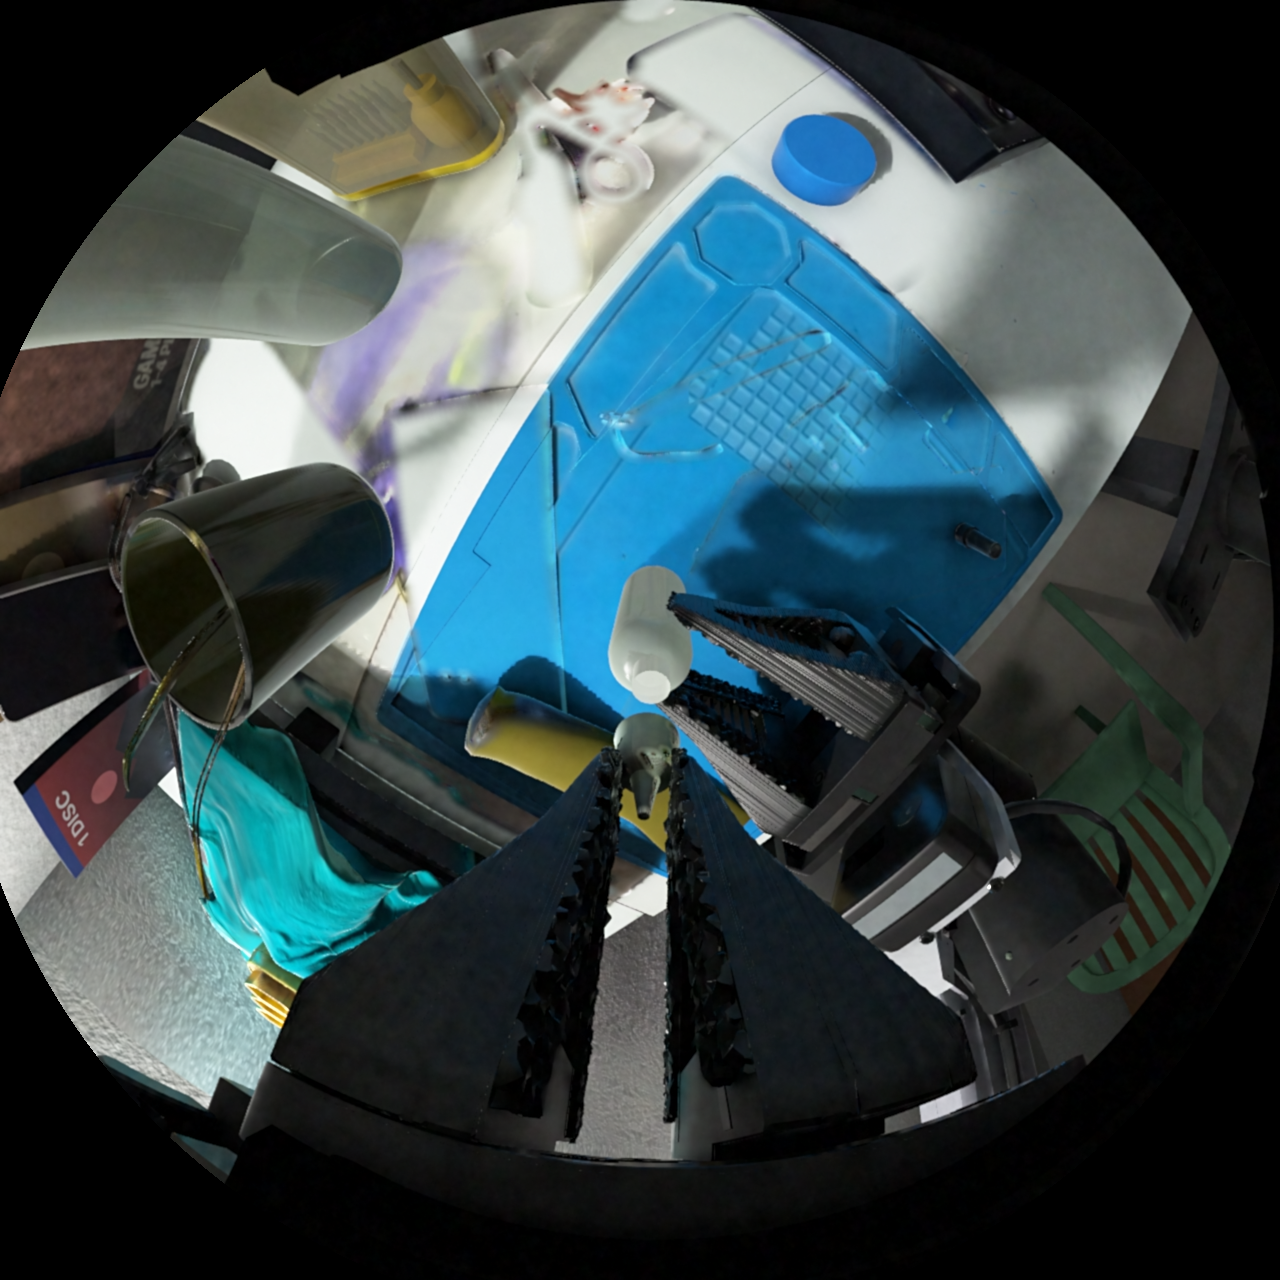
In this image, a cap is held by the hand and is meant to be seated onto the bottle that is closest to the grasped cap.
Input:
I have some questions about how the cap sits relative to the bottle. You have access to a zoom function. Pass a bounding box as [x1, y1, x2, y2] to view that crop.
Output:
[490, 630, 760, 900]
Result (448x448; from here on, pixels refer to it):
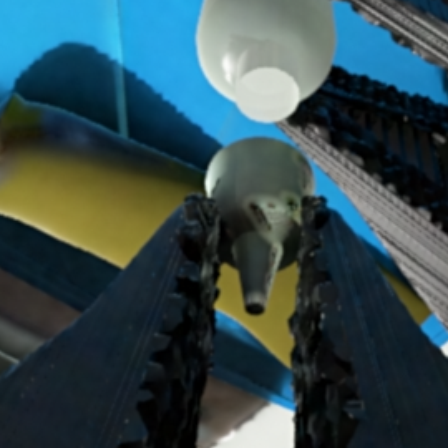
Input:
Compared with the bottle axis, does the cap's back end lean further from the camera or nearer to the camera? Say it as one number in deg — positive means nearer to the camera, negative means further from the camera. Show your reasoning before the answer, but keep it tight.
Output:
If it were straight, the cap would be seen about 38° from end-on
It's seen about 39° from end-on
Its back end leans 39 - 38 = 1° further from the camera, so its leading end points nearer to the camera
=> -1
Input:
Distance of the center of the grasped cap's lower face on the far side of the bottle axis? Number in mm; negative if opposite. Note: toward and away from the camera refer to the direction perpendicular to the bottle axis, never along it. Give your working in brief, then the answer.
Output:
Leading end at (261, 179), bottle at (267, 95)
Gap along the axis ≈ 26.8 mm
Pushed straight on, it lands at (266, 80)
Its miss has a component of 14.8 px nearer to the camera
Scale that way ≈ 5.13 px/mm
Offset = 14.8 / 5.13 = 2.9 mm
=> -2.9
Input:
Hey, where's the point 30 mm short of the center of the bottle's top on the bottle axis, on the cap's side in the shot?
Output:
(261, 210)
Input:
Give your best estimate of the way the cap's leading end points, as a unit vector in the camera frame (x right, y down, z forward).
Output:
[0.05, -0.45, 0.89]
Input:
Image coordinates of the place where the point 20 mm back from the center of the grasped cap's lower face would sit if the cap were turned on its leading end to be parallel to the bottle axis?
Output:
(255, 283)
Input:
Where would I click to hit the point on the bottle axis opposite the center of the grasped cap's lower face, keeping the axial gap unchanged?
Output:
(262, 196)
